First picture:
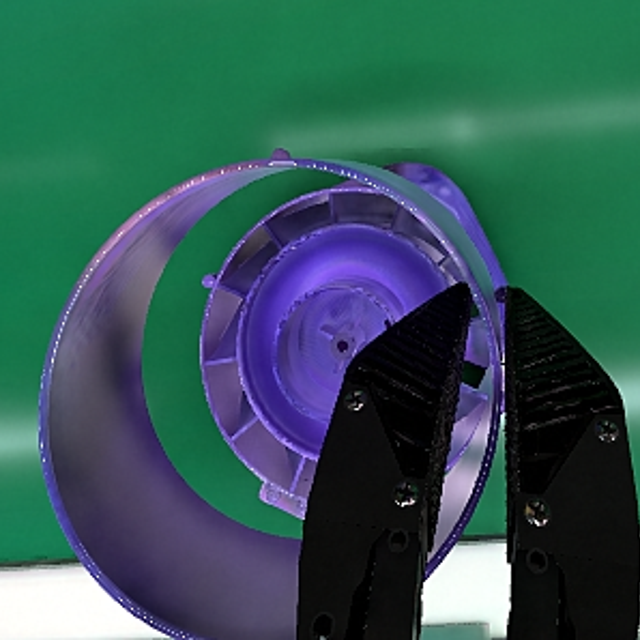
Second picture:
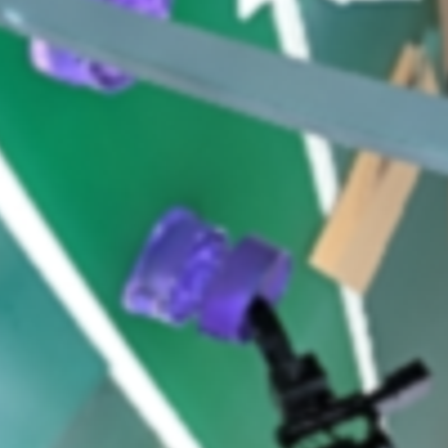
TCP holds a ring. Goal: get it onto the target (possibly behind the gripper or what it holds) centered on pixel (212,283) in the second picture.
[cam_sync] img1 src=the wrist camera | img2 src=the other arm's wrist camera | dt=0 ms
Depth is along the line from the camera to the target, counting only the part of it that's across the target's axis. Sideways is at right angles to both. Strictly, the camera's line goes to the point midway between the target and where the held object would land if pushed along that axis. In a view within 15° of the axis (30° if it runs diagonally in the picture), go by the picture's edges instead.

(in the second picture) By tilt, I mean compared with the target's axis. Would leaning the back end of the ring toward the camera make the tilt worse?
No

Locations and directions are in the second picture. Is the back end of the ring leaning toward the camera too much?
No

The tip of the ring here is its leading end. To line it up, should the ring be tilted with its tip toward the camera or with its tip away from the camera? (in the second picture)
Tilt it 4° with its tip away from the camera.

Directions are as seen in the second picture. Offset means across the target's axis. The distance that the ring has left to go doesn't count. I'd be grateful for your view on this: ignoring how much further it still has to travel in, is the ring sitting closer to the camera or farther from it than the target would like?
farther

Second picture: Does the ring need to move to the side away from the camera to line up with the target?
No

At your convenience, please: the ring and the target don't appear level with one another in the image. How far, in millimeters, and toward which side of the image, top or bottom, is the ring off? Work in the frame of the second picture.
Toward the top, 8.0 mm

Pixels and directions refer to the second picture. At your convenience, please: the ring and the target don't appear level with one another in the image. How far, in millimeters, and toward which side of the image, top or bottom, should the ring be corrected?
Toward the bottom, 8.0 mm
